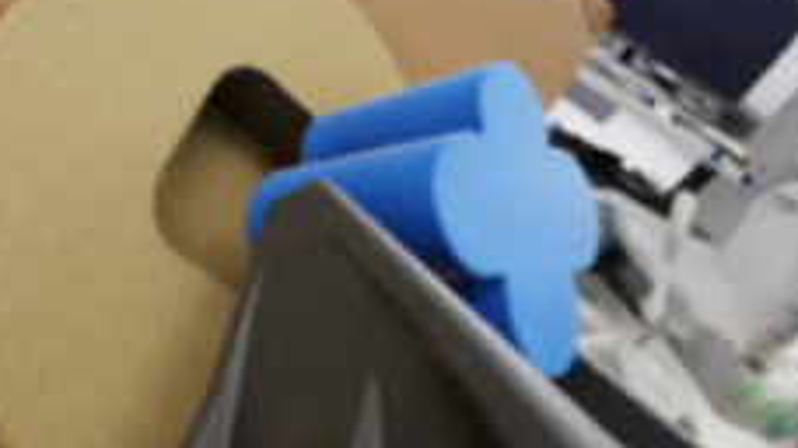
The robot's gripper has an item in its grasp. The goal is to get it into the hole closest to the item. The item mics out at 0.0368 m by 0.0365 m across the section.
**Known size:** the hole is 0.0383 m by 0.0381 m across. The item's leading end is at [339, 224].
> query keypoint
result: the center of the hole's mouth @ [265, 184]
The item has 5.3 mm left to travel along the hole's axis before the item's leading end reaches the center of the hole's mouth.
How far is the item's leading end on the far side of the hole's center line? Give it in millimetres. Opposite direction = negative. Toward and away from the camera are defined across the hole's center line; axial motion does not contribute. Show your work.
Leading end at [339, 224], hole at [265, 184]
Gap along the axis ≈ 5.3 mm
Pushed straight in, it lands at [321, 226]
Its miss has a component of 51.2 px away from the camera
Scale that way ≈ 3.96 px/mm
Offset = 51.2 / 3.96 = 12.9 mm
Final answer: 12.9
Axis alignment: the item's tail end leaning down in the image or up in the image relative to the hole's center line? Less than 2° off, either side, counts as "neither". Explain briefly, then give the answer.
Leading end at [339, 224]
30 mm back along its center line: [471, 211]
If it were straight, that would be at [474, 214]
The difference has a component of 3.9 px up in the image
At about 6.74 px/mm, that's 3.9 / 6.74 = 0.6 mm
Its tail end leans asin(0.6 / 30) = 1° that way, so its leading end points down in the image
Final answer: neither
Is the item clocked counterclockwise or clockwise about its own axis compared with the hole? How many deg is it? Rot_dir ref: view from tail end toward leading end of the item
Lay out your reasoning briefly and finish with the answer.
Across its leading end, its midline runs from [285, 152] to [389, 292]
Matched to the hole, that would run from [273, 171] to [397, 271]
So it's rolled about 15° clockwise
Final answer: Clockwise, 15°
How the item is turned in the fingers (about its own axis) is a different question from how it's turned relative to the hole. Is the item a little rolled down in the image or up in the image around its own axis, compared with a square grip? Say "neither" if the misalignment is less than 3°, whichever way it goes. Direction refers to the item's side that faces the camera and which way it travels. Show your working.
Across its leading end, its midline runs from [285, 152] to [389, 292]
Square in the fingers, that would run from [267, 184] to [400, 258]
So it's rolled about 24° up in the image
Final answer: Up
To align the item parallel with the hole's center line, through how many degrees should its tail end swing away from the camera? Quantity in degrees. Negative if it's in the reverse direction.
1
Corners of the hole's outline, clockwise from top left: [237, 45], [359, 157], [295, 333], [129, 221]
